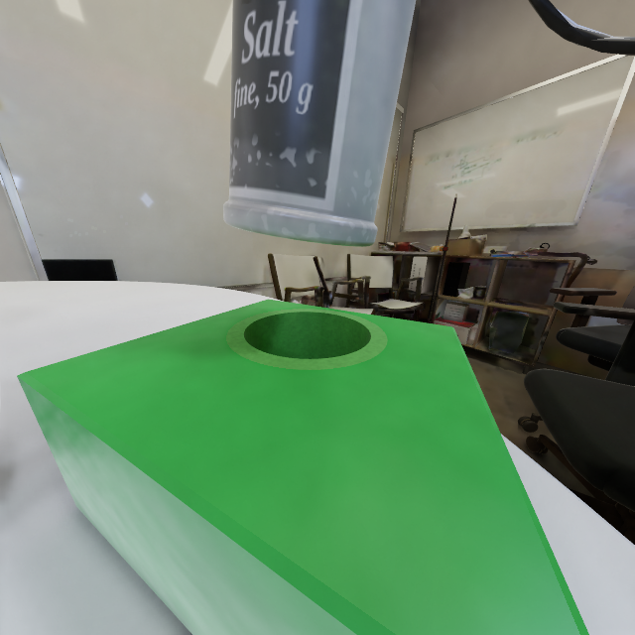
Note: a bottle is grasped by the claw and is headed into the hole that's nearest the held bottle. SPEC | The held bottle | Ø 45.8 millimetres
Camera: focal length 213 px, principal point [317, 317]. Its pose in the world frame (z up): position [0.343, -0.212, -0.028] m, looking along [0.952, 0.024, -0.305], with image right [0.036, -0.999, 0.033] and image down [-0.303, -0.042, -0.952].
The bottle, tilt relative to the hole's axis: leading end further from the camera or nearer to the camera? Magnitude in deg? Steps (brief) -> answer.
Leading end at [302, 233]
30 mm back along its center line: [314, 111]
If it were straight, that would be at [303, 117]
The difference has a component of 8.9 px nearer to the camera
At about 2.24 px/mm, that's 8.9 / 2.24 = 4.0 mm
Its rear end leans asin(4.0 / 30) = 8° that way, so its leading end points further from the camera
Answer: 8° further

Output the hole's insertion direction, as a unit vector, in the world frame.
[0.00, 0.00, -1.00]

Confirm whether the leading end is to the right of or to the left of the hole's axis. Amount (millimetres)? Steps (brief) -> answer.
Leading end at [302, 233], hole at [308, 329]
Gap along the axis ≈ 33.8 mm
Pushed straight in, it lands at [301, 332]
Its miss has a component of 7.3 px to the left
Scale that way ≈ 2.67 px/mm
Offset = 7.3 / 2.67 = 2.7 mm
Answer: 2.7 mm left

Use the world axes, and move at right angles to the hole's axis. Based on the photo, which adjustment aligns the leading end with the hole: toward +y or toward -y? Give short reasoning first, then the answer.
Move to the right ≈ 2.7 mm, along [0.09, -1.00, 0.00]
Move further from the camera ≈ 3.2 mm, along [1.00, 0.09, 0.00]
y: 2.7 × -1.0 + 3.2 × 0.09 = -2.4 mm
Answer: -y

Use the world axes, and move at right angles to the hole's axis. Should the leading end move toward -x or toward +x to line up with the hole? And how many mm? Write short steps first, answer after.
Move to the right ≈ 2.7 mm, along [0.09, -1.00, 0.00]
Move further from the camera ≈ 3.2 mm, along [1.00, 0.09, 0.00]
x: 2.7 × 0.09 + 3.2 × 1.0 = 3.4 mm
Answer: 3.4 mm +x

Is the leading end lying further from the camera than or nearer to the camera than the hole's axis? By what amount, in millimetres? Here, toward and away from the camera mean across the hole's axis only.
3.2 mm nearer

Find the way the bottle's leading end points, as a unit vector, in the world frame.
[0.12, 0.11, -0.99]

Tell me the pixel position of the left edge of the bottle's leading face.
[228, 222]

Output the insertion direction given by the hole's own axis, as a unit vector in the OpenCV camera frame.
[-0.03, 0.95, 0.30]

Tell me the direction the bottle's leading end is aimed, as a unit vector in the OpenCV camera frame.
[-0.14, 0.90, 0.42]

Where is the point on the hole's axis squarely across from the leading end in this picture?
[310, 234]
